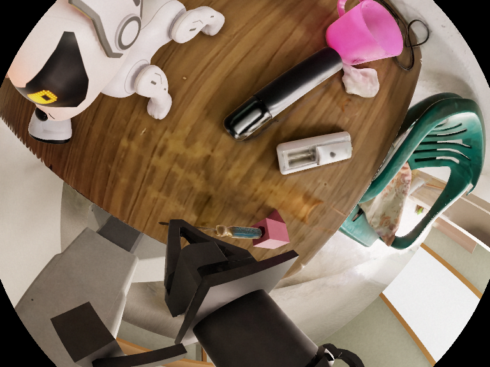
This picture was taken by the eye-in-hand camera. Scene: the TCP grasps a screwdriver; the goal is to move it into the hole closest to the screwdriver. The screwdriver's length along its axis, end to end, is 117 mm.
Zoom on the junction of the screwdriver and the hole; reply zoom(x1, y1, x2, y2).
zoom(200, 190, 300, 290)
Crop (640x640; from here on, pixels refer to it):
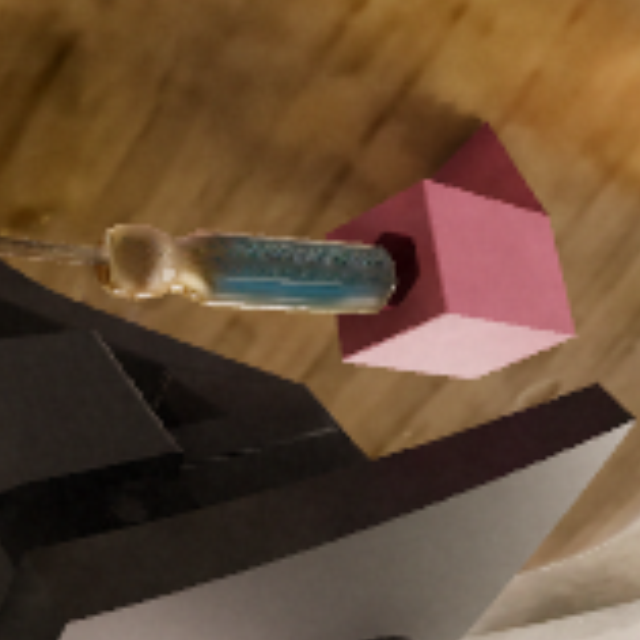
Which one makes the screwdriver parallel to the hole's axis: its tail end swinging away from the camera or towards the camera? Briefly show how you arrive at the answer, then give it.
If it were straight, the screwdriver would be seen about 46° from end-on
It's seen about 53° from end-on
Its tail end leans 53 - 46 = 7° away from the camera, so its leading end points towards the camera
=> towards
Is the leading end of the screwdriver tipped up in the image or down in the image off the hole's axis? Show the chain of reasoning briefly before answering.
Leading end at (383, 279)
50 mm back along its center line: (139, 261)
If it were straight, that would be at (164, 229)
The difference has a component of 38.4 px down in the image
At about 6.07 px/mm, that's 38.4 / 6.07 = 6.3 mm
Its tail end leans asin(6.3 / 50) = 7° that way, so its leading end points up in the image
=> up
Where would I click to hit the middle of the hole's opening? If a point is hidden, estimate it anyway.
(389, 269)
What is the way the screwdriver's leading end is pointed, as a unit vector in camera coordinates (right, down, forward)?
[0.85, 0.20, 0.49]
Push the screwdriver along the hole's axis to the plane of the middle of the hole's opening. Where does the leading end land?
(388, 280)
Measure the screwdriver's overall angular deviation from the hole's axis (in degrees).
10 deg
